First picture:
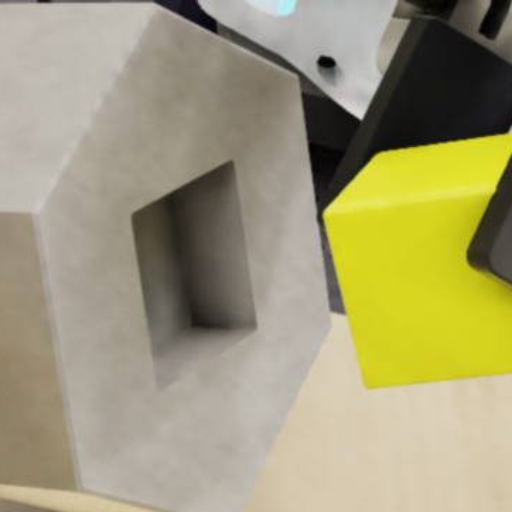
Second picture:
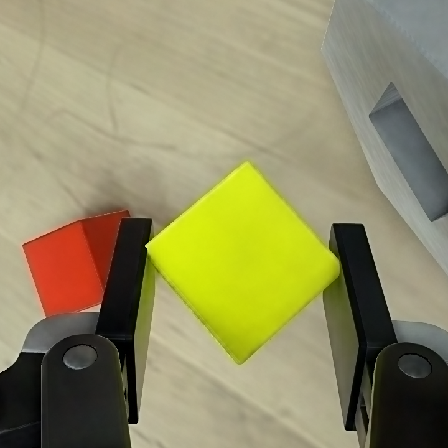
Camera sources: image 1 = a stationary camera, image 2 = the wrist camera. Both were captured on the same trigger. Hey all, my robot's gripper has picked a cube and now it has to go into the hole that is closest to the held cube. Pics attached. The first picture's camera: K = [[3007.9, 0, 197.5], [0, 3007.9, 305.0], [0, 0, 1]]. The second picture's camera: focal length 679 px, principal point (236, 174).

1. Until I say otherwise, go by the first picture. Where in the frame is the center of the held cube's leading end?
(369, 269)

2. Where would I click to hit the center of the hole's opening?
(196, 273)

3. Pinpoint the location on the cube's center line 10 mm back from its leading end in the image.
(430, 261)

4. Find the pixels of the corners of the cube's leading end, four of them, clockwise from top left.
(376, 151), (416, 322), (363, 392), (320, 212)

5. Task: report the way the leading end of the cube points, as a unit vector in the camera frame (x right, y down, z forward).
[-0.91, 0.11, 0.39]

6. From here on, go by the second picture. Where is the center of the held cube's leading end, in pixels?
(289, 224)

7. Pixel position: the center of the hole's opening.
(412, 156)

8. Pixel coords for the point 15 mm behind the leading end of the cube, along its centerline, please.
(238, 269)

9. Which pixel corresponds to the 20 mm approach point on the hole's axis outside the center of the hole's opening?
(336, 198)

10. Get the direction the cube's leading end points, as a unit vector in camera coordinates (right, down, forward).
[0.75, -0.63, 0.19]

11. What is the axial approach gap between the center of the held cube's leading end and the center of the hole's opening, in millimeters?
32.6

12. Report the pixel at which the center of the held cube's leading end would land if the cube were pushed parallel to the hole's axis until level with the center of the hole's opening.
(415, 156)

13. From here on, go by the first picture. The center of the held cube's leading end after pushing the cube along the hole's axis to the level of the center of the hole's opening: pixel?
(195, 260)

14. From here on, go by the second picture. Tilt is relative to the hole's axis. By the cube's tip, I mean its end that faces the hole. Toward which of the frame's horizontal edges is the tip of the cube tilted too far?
Toward the top edge

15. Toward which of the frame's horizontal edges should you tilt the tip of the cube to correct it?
Toward the bottom edge

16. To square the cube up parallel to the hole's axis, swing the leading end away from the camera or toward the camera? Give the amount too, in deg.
6° toward

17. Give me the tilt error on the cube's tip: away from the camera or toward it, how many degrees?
Away from the camera, 6°

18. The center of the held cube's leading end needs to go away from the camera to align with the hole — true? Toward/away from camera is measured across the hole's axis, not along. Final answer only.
yes

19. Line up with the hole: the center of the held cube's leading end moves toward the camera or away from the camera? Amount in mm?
2.1 mm away

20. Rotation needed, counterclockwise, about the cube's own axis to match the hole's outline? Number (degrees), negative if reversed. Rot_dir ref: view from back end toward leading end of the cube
-2

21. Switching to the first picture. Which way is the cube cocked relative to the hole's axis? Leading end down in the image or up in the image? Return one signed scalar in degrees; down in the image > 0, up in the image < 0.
9
